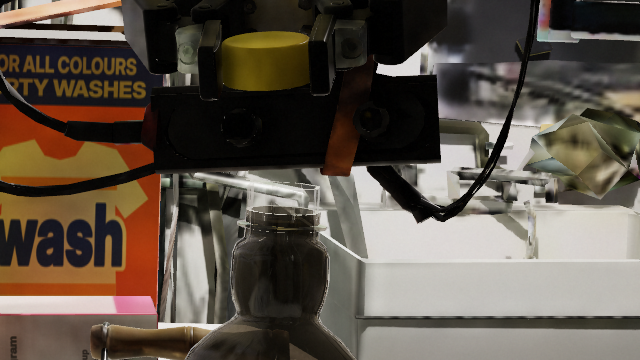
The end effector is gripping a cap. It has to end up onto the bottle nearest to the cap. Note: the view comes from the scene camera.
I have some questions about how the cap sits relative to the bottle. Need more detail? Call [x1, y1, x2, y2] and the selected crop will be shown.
[180, 10, 410, 240]
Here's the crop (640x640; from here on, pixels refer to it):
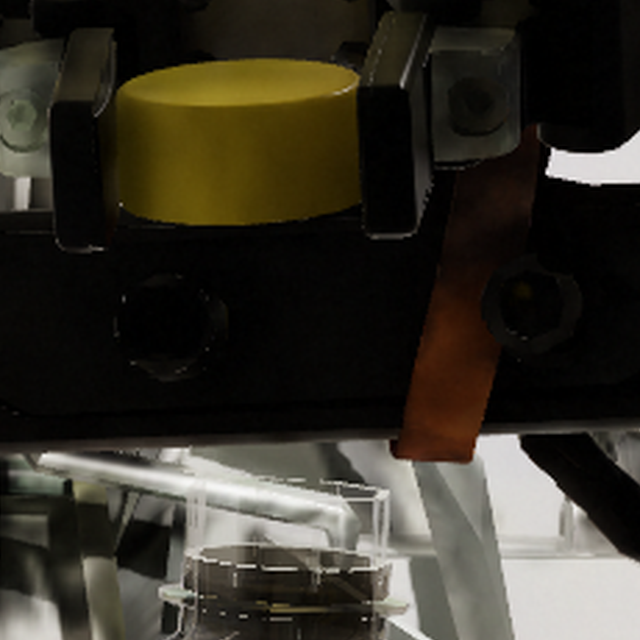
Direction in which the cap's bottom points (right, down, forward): [0.05, 0.96, 0.26]
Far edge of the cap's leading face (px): (245, 171)

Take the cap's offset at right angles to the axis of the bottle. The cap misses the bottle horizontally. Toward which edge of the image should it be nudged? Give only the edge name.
right
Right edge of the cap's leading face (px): (372, 191)
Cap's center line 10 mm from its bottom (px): (242, 126)
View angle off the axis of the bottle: 84.0 degrees

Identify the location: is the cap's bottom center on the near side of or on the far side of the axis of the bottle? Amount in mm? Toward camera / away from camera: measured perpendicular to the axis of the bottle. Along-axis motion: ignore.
Unclear from this view: probably between 15 mm to the near side and 0 mm. A closer look or another angle would help.

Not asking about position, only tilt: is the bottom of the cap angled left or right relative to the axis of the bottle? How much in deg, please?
5.2 degrees right

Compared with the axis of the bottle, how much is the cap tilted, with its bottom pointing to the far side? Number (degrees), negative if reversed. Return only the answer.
9.3

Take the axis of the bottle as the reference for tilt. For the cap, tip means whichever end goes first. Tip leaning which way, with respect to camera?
Away from the camera.
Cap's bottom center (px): (245, 197)
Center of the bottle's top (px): (290, 487)
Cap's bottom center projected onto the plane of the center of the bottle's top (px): (234, 488)
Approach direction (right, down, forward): [-0.04, 0.99, 0.10]
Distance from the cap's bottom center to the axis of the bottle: 8 mm
